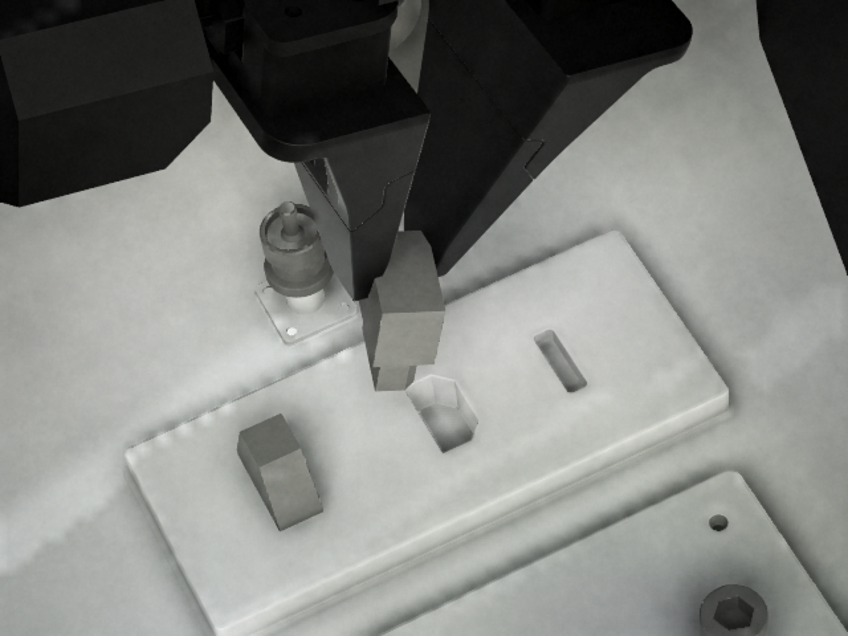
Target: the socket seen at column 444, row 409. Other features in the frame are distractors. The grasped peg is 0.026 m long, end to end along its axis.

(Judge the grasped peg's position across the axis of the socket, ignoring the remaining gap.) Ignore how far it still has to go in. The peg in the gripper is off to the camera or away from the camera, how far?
To the camera, 4.7 mm.

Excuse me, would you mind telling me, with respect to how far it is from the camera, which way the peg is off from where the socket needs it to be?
Too near the camera

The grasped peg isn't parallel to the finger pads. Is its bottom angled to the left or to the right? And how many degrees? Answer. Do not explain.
0°

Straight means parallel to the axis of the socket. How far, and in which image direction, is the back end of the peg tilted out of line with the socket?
13° to the right

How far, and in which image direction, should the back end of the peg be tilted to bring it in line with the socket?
13° to the left

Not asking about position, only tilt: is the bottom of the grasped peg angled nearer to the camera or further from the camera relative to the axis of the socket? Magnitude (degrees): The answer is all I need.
4° nearer

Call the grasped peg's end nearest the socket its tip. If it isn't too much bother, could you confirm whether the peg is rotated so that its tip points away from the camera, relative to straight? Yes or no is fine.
No

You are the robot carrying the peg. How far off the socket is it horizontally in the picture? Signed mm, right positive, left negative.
-9.6 mm

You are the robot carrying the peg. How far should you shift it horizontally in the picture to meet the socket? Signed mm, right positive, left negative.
+9.6 mm
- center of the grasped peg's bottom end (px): x=388, y=358
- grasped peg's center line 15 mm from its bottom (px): x=397, y=308
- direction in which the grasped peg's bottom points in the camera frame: [-0.13, 0.66, 0.74]
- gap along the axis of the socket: 27.8 mm
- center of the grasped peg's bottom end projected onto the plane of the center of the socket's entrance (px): x=401, y=435
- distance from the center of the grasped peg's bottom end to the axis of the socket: 10.7 mm
